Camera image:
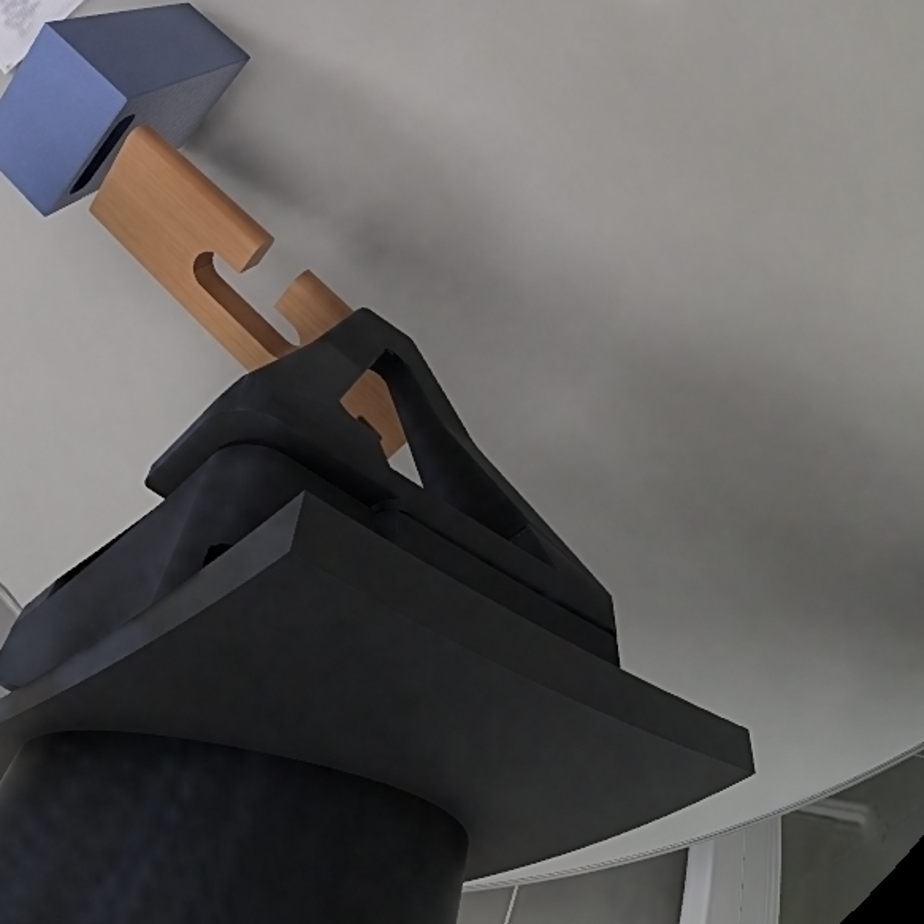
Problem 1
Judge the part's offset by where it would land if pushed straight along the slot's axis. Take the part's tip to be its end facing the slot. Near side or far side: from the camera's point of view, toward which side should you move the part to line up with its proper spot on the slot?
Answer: Far side
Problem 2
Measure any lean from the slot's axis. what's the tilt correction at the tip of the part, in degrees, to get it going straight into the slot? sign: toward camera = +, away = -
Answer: +13°
